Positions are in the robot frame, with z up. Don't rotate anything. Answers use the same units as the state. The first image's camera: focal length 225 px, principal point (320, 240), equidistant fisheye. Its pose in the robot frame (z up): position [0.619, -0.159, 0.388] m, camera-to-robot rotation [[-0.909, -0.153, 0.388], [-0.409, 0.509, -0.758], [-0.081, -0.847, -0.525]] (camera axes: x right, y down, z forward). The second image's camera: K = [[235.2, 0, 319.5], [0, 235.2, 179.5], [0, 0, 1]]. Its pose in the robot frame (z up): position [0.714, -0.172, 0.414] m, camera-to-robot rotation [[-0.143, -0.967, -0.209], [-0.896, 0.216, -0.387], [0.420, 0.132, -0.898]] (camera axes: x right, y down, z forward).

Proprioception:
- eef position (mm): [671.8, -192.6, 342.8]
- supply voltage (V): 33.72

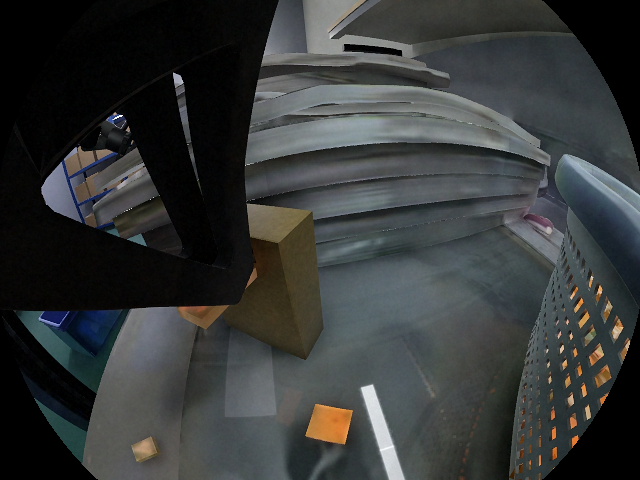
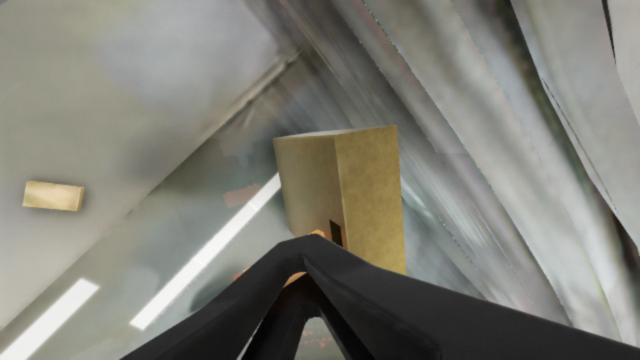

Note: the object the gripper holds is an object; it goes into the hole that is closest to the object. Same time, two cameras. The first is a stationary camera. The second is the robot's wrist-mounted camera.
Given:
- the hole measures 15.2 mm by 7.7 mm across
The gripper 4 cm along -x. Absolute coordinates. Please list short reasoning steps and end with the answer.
Now at [671.8, -192.6, 342.8]
Move by [-40.0, 0.0, 0.0]
x: 671.8 - 40.0 = 631.8
y: -192.6 + 0.0 = -192.6
z: 342.8 + 0.0 = 342.8
Answer: [631.8, -192.6, 342.8]

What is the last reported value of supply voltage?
33.72 V

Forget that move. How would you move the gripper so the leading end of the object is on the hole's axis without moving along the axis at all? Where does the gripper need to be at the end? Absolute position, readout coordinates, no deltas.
[674.1, -192.6, 349.3]
